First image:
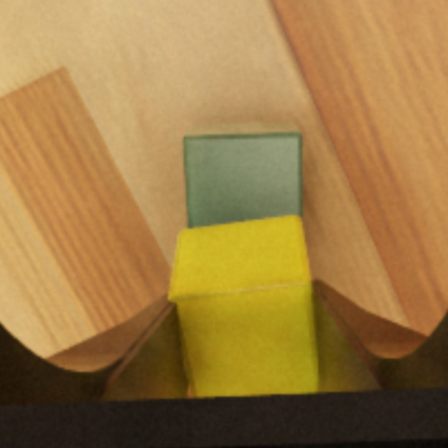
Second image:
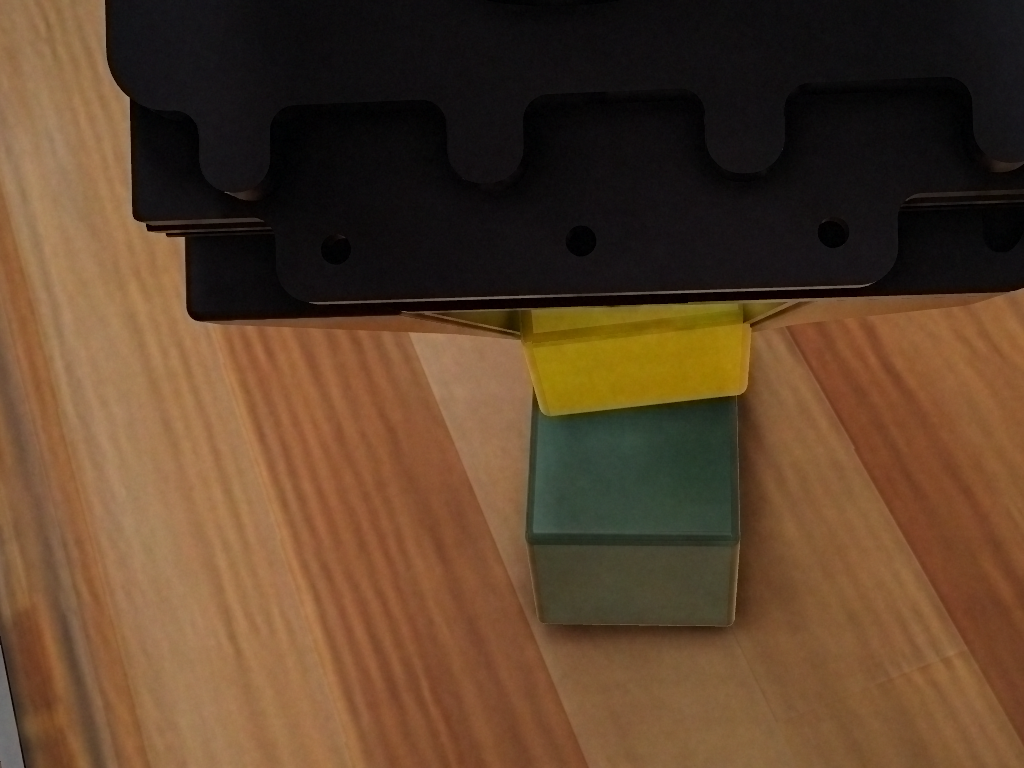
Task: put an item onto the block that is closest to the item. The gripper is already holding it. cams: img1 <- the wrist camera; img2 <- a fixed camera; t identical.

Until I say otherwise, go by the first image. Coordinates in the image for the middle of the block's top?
[246, 251]

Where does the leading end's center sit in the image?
[247, 274]

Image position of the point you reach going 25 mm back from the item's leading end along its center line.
[248, 337]

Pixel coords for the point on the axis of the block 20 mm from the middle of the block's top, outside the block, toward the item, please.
[247, 275]

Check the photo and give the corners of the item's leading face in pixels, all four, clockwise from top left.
[177, 227], [300, 211], [312, 318], [200, 331]

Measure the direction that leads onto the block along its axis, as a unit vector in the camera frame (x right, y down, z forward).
[-0.01, -0.27, 0.96]

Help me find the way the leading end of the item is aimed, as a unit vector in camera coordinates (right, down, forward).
[-0.01, -0.49, 0.87]

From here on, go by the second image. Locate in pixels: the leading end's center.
[632, 308]

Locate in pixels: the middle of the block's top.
[634, 358]

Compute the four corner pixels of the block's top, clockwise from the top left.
[541, 199], [733, 197], [741, 540], [522, 539]

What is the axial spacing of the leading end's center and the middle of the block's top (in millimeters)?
14.8 mm

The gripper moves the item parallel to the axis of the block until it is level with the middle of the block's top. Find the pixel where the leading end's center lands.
[635, 366]

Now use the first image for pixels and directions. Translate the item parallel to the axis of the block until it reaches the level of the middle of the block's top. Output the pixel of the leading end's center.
[247, 257]

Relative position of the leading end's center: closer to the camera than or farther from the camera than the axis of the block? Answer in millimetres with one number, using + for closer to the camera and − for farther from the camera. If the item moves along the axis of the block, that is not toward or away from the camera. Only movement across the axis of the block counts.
-1.6

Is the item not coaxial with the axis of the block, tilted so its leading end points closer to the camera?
Yes

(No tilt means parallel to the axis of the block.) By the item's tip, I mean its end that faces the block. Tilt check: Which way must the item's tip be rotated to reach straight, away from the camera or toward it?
The tip must be rotated 14° away from the camera.

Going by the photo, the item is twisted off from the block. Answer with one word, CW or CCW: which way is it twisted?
CCW

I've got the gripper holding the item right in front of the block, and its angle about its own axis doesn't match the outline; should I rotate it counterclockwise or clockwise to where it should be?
Rotate it 6° clockwise.

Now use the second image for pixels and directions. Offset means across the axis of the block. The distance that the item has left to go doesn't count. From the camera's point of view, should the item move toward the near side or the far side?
Toward the far side.

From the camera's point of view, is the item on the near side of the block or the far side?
The near side.

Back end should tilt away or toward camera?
away
